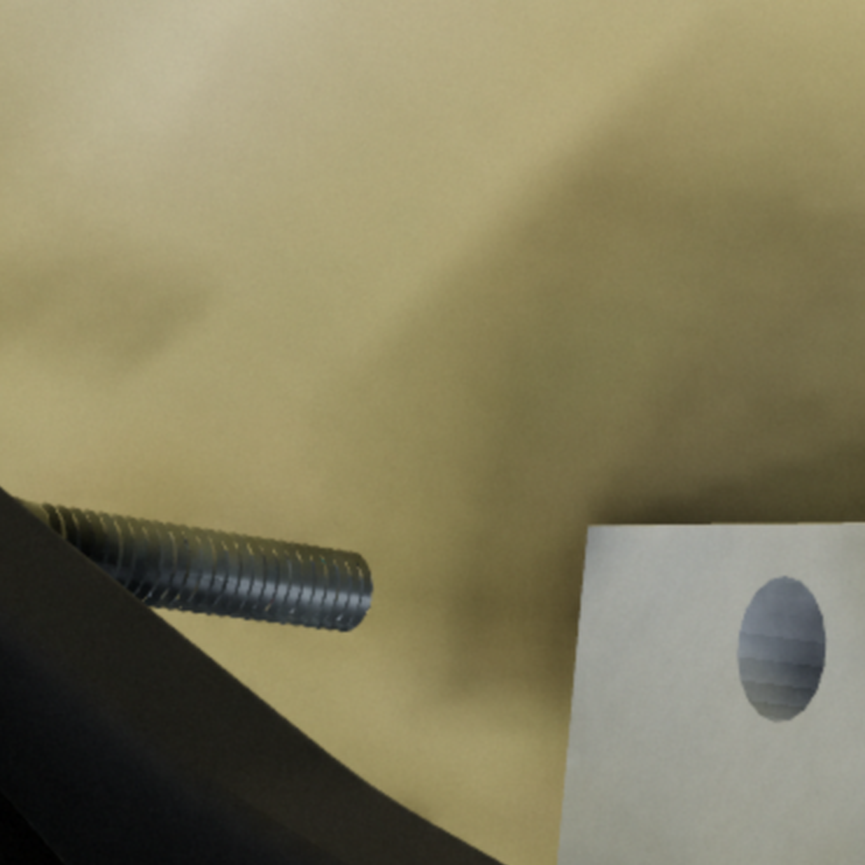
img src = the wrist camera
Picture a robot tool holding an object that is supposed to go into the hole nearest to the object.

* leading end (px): [352, 592]
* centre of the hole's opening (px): [780, 648]
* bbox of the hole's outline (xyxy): [738, 575, 825, 722]
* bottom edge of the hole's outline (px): [773, 722]
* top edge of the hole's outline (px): [786, 575]
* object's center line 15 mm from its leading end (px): [147, 563]
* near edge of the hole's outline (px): [825, 654]
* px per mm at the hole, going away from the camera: 9.4
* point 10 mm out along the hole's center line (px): [642, 631]
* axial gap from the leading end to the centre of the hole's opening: 28.8 mm
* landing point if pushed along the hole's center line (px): [761, 644]
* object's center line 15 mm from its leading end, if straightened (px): [116, 562]
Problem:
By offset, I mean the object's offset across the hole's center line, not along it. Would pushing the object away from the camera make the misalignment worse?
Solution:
Yes
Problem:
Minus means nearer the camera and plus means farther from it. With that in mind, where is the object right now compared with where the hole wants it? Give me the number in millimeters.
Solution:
+2.1 mm
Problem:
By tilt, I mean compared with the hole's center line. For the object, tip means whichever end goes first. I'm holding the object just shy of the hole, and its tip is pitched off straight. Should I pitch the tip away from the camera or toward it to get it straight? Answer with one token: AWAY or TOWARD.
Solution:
TOWARD
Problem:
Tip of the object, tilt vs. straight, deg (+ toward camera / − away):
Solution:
-18°
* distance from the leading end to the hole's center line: 2.1 mm
